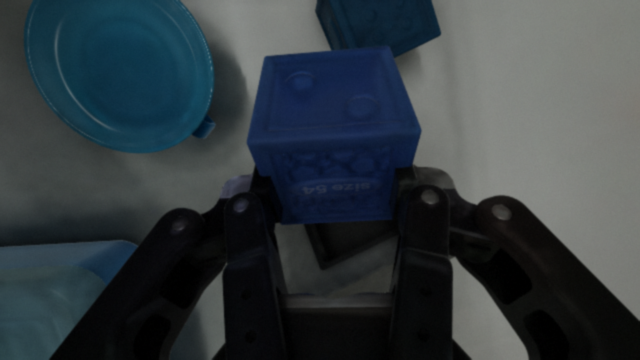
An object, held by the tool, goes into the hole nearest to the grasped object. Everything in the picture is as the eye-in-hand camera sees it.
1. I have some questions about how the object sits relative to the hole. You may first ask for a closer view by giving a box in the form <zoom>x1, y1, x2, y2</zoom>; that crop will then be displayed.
<zoom>210, 20, 490, 300</zoom>
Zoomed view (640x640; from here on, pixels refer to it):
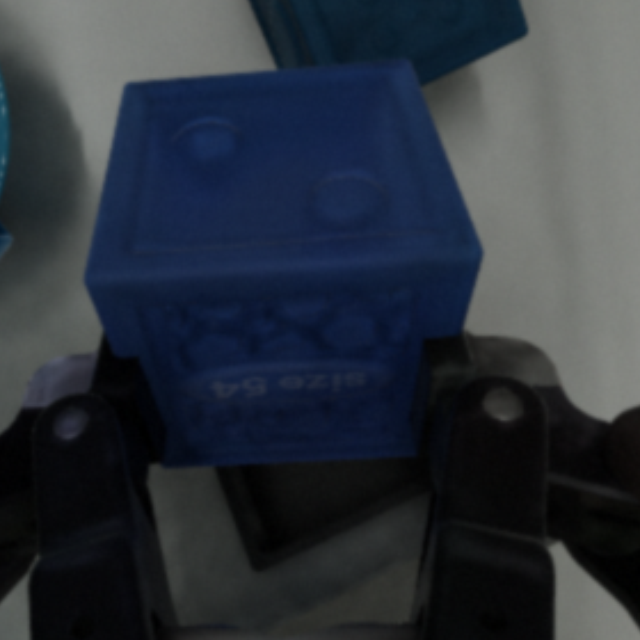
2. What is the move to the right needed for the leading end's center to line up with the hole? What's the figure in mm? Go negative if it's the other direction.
+4
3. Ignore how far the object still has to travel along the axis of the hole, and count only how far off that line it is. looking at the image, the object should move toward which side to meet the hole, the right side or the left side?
the right side
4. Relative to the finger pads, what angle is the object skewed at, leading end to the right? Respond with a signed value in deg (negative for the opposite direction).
0
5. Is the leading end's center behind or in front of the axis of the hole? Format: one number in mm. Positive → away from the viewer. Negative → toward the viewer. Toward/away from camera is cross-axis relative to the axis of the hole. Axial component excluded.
+4
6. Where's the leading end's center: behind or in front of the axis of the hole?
behind
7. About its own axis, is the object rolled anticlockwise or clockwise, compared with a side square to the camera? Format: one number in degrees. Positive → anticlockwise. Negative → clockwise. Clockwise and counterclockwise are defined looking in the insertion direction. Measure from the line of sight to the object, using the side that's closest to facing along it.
+1
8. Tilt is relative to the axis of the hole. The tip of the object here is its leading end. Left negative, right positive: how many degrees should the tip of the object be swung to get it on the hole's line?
13°
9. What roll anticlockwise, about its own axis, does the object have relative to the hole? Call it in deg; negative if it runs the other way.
-19
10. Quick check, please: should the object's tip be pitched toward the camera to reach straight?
Yes
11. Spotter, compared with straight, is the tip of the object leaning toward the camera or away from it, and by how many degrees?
Away from the camera, 4°
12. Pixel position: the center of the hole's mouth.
(324, 409)
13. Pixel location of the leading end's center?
(285, 360)
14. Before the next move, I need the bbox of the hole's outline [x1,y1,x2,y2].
[194, 292, 491, 559]
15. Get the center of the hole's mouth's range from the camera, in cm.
15.2 cm
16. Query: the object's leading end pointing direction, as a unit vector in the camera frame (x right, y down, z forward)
[0.08, 0.62, 0.78]
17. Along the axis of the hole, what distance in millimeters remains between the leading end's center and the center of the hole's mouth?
18 mm
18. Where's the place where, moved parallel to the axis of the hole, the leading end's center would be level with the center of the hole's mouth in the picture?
(305, 404)
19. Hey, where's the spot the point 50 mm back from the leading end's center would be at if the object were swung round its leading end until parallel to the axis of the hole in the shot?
(202, 179)
